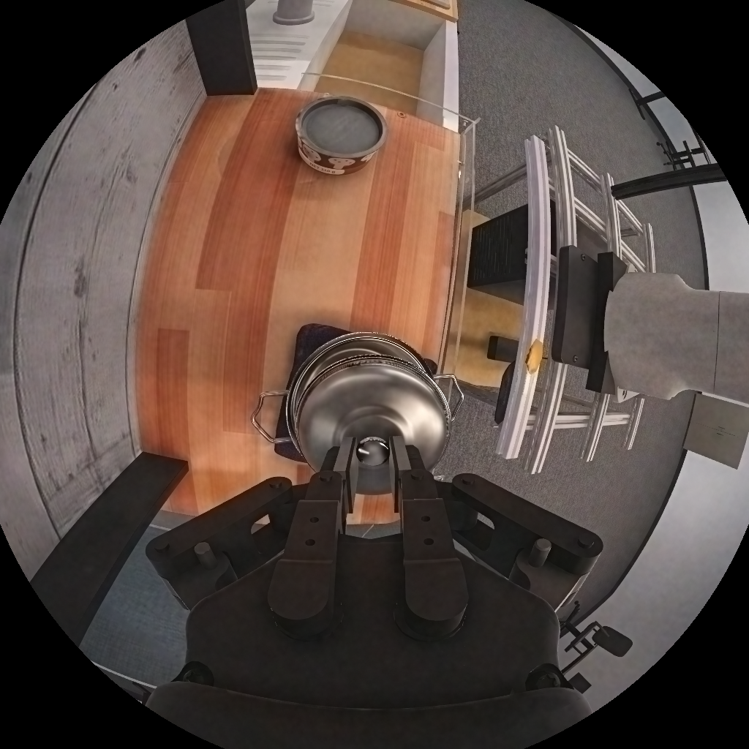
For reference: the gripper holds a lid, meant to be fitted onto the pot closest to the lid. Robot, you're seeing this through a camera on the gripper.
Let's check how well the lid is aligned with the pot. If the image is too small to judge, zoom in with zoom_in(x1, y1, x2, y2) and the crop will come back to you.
zoom_in(180, 250, 490, 560)
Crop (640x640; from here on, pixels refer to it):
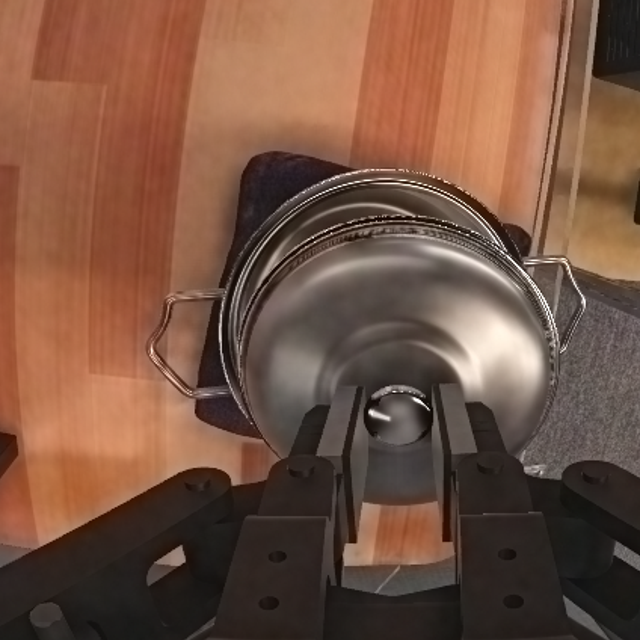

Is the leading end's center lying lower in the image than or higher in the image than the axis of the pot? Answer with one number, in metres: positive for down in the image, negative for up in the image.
0.0071

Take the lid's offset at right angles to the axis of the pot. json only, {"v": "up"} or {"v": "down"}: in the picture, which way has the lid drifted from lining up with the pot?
{"v": "down"}

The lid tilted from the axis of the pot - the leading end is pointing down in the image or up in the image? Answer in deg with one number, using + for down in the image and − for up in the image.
-5

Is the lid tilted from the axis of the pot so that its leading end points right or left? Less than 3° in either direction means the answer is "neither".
right

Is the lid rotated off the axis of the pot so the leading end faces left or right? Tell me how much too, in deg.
right, 15°

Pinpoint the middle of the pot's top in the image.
(383, 332)

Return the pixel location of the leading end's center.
(398, 377)

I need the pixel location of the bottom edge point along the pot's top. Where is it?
(385, 469)

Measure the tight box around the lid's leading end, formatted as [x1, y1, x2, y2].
[237, 214, 559, 503]

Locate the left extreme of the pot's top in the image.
(223, 343)

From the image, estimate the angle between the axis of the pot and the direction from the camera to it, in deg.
22°

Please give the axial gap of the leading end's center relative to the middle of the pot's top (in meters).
0.0184 m

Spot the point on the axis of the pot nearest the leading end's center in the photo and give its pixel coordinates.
(399, 352)

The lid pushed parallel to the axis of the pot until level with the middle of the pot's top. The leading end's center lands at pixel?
(382, 354)

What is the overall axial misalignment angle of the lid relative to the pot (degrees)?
16°
